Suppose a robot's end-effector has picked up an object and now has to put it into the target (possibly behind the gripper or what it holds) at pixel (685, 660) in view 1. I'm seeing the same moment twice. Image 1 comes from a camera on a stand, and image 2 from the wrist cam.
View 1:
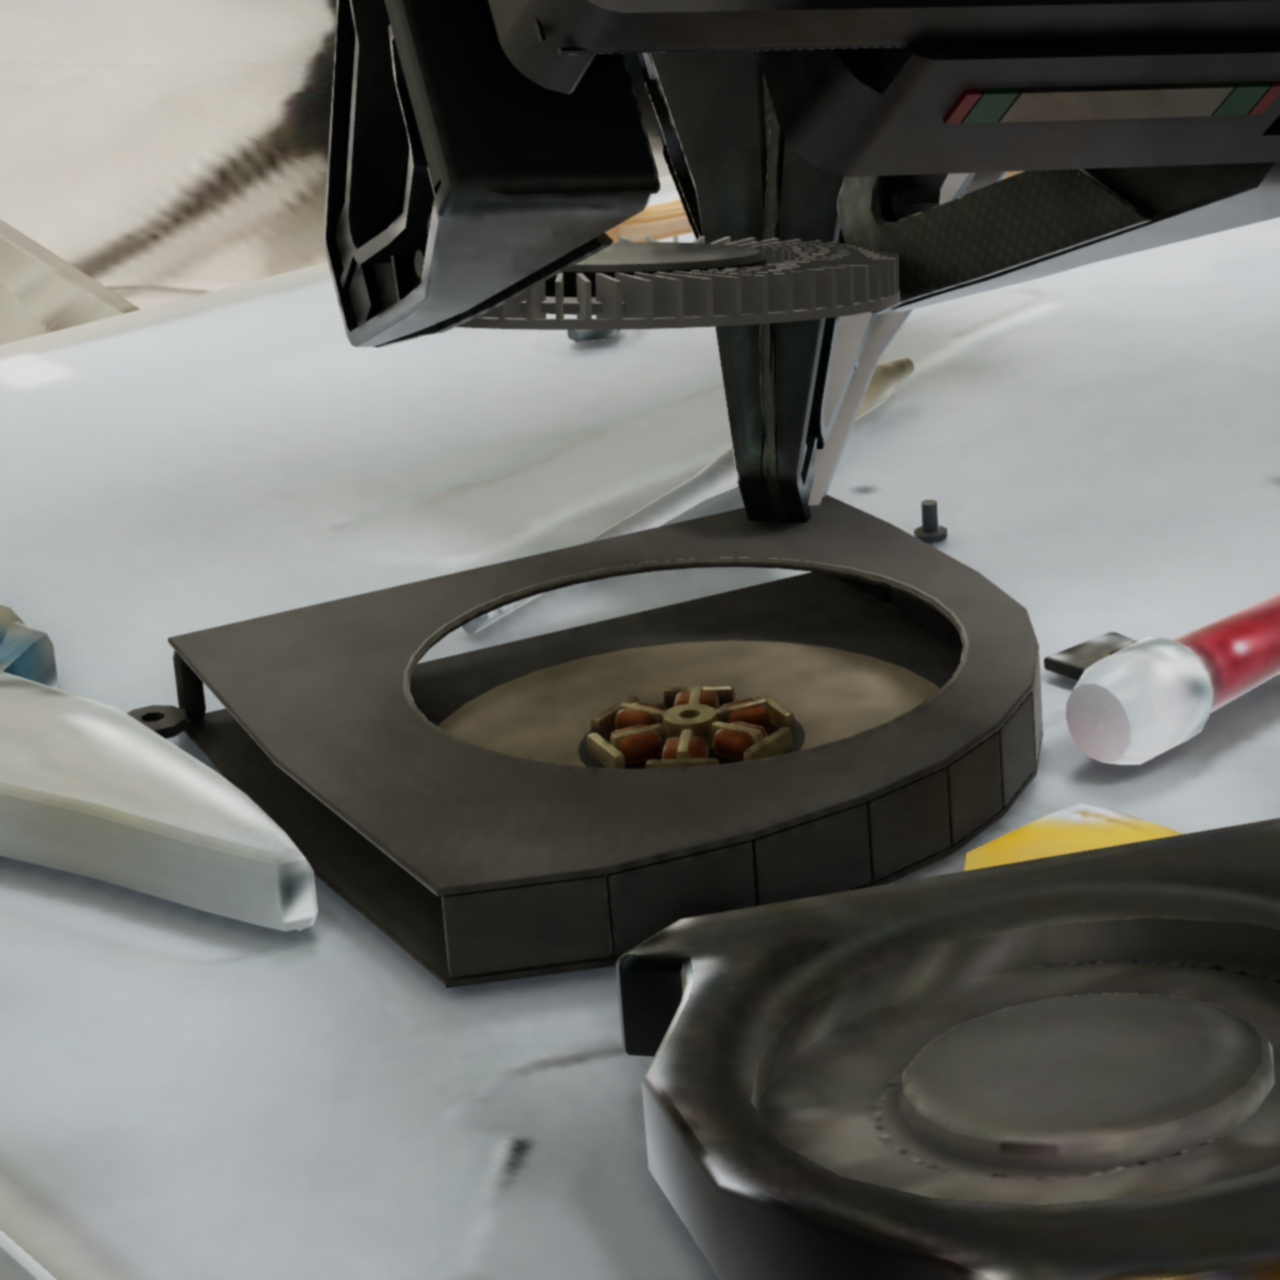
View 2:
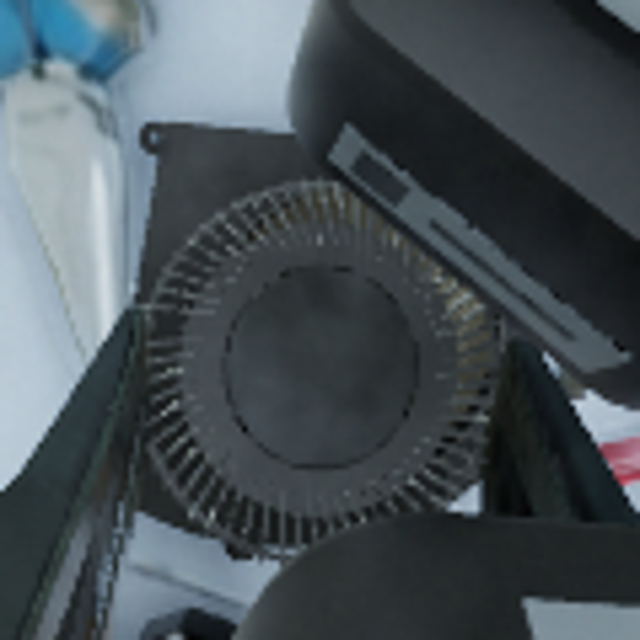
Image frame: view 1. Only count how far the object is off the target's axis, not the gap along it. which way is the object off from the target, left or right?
left
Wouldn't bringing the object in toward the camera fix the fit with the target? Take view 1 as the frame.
Yes
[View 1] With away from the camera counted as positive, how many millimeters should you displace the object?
-1.1 mm
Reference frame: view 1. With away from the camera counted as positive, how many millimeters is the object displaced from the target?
1.1 mm
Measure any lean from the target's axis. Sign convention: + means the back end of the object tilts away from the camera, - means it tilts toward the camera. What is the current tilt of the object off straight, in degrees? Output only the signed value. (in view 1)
+13
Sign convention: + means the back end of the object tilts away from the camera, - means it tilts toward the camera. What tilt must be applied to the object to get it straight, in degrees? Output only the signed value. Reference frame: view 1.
-13
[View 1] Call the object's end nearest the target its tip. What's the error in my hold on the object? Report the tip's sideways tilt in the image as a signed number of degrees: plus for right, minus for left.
-4°
